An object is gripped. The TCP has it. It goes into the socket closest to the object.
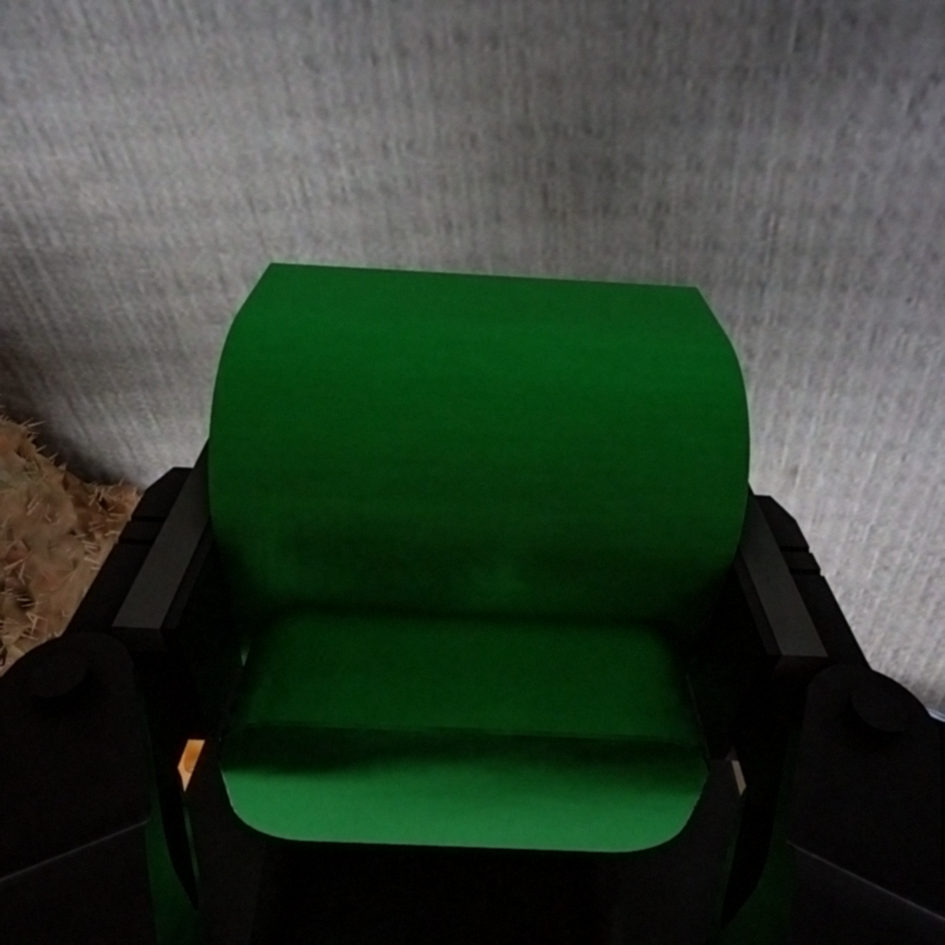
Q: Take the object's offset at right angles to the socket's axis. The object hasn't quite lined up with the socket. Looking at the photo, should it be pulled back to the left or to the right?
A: It should be pulled back to the left.

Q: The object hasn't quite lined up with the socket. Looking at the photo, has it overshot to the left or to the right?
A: It has overshot to the right.

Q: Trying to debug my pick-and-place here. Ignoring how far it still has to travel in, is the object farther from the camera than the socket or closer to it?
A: Farther

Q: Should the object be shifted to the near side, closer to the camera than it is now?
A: Yes

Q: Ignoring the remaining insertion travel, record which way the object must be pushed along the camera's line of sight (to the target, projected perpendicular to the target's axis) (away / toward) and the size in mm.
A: Toward, 5.7 mm

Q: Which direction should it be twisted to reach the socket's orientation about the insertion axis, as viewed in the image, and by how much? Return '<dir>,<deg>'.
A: clockwise,3

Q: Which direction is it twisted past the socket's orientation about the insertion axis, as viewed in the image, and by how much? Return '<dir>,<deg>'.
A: counterclockwise,3
